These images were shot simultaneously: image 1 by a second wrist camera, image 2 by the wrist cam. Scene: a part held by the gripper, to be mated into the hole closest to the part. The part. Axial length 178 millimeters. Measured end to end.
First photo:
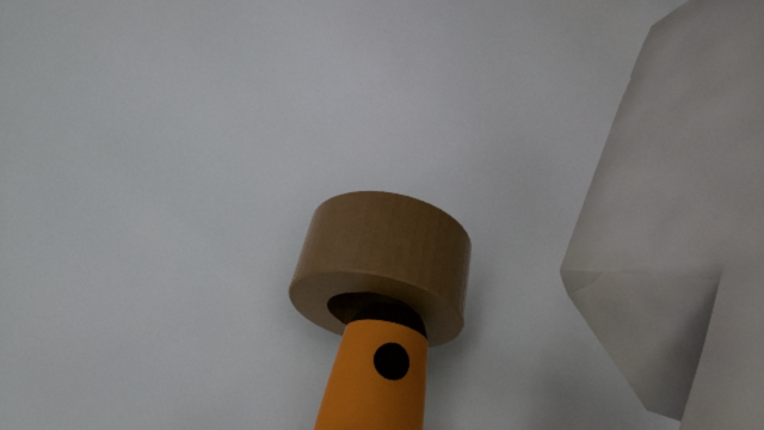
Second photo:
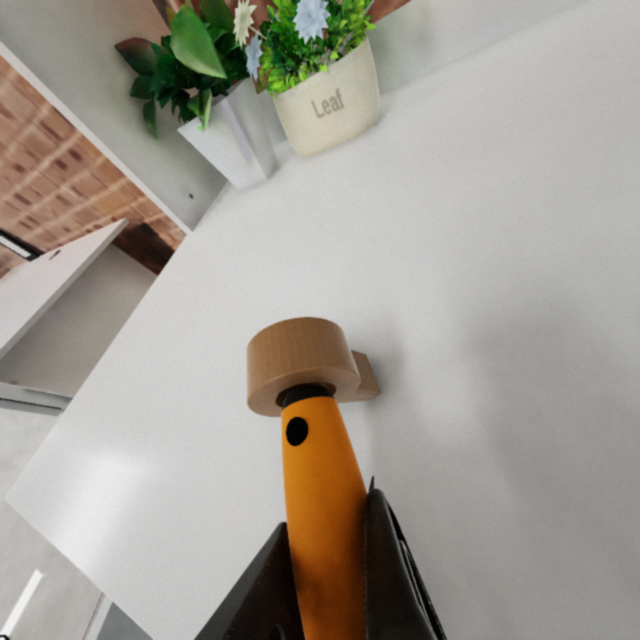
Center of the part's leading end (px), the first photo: (390, 315)
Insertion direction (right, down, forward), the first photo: [0.19, -0.81, 0.56]
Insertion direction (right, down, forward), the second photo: [-0.22, -0.75, 0.62]
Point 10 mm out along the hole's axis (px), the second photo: (310, 419)
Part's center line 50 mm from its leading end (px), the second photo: (338, 564)
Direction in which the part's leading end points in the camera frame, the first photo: [0.19, -0.81, 0.55]
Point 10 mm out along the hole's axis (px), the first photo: (367, 348)
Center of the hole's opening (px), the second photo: (306, 396)
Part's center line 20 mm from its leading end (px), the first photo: (376, 389)
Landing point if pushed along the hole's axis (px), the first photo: (391, 310)
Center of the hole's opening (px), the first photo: (374, 314)
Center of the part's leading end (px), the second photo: (306, 393)
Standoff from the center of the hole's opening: 1.5 mm
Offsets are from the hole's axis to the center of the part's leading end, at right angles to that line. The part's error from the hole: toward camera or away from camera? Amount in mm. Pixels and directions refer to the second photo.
Toward camera, 7.4 mm.
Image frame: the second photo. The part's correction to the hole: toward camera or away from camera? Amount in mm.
Away from camera, 7.4 mm.
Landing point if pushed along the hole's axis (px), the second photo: (305, 389)
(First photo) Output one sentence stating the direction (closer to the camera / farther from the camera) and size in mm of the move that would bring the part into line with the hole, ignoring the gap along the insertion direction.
Move it 5.8 mm farther from the camera.
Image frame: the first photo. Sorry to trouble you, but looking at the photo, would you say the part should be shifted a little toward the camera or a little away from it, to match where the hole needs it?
away
